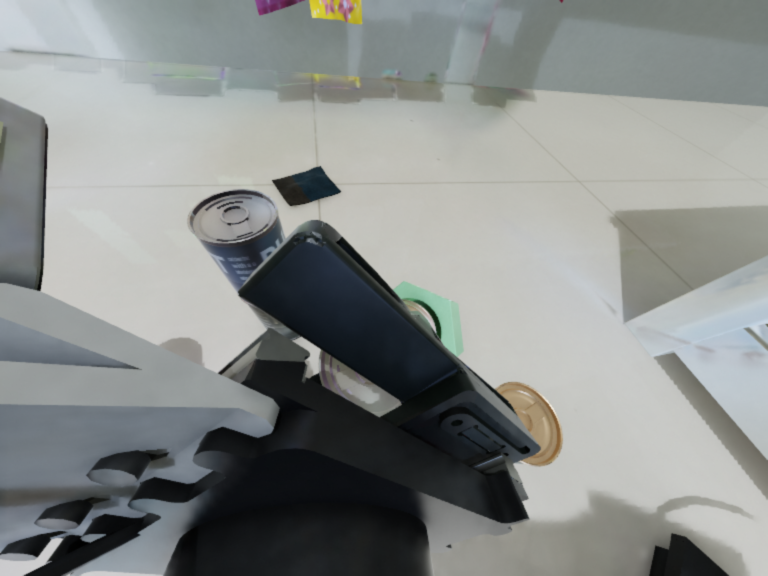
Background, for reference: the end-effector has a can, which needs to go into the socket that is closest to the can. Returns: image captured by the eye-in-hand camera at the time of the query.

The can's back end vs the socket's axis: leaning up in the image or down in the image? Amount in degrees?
Down, 12.3°
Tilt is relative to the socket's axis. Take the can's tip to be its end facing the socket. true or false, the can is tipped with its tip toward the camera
false
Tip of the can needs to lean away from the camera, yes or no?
No
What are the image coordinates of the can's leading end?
(403, 331)
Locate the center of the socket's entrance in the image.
(407, 331)
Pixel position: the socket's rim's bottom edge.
(413, 366)
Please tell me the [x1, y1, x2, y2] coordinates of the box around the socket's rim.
[378, 298, 441, 366]
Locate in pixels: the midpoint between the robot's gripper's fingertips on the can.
(379, 333)
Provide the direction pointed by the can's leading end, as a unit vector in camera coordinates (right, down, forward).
[0.31, -0.08, 0.95]
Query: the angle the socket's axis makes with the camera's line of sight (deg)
20.7°
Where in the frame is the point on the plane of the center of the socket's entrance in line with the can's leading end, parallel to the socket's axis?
(408, 331)
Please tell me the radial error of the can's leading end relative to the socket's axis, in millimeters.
0.7 mm
